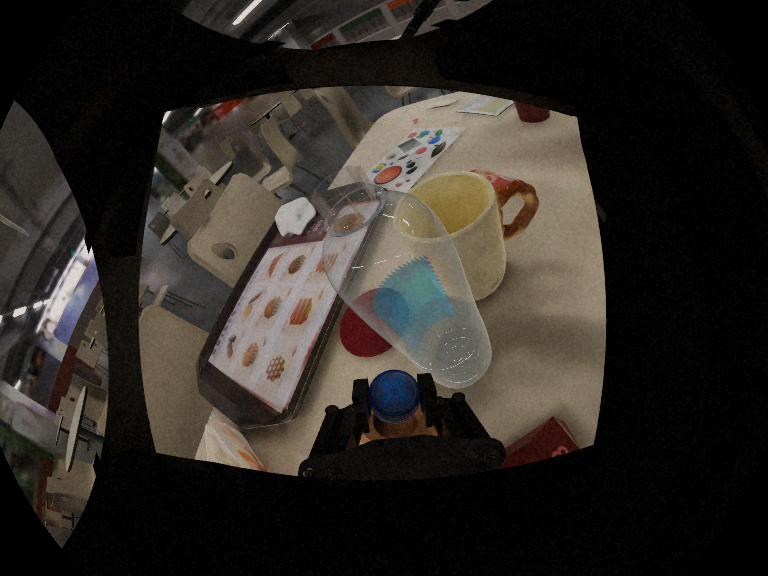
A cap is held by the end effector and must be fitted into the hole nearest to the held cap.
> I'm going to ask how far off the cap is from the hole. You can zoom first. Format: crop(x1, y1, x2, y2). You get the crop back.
crop(350, 370, 450, 470)
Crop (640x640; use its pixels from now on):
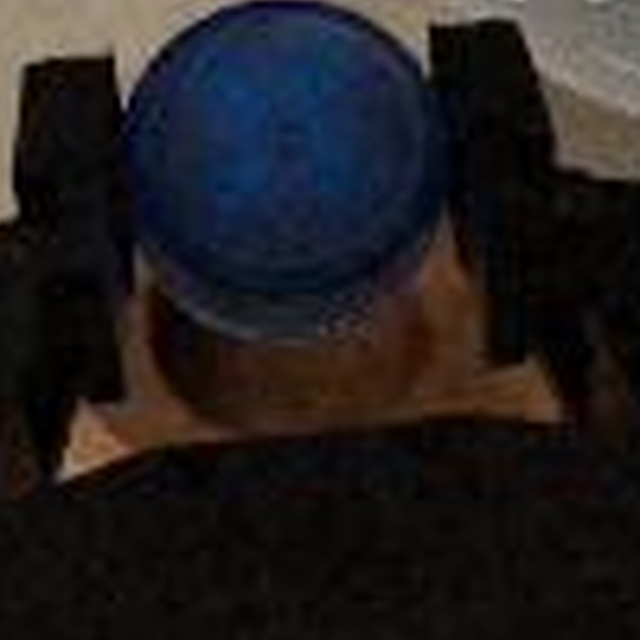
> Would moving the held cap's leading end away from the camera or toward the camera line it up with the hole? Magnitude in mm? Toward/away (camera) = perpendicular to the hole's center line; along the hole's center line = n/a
Toward, 2.1 mm
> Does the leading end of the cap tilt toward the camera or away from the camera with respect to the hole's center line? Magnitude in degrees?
Away, 7.2°
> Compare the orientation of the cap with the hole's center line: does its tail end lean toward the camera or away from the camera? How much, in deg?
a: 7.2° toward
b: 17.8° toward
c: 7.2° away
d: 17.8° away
a
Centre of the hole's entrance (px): (290, 313)
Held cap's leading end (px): (285, 197)
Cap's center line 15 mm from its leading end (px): (282, 144)
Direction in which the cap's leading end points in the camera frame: [0.05, 0.68, 0.74]
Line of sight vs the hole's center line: 23.5°
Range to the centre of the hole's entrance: 21.1 cm
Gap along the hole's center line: 25.1 mm
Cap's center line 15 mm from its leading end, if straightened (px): (283, 126)
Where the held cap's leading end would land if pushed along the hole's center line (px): (288, 296)
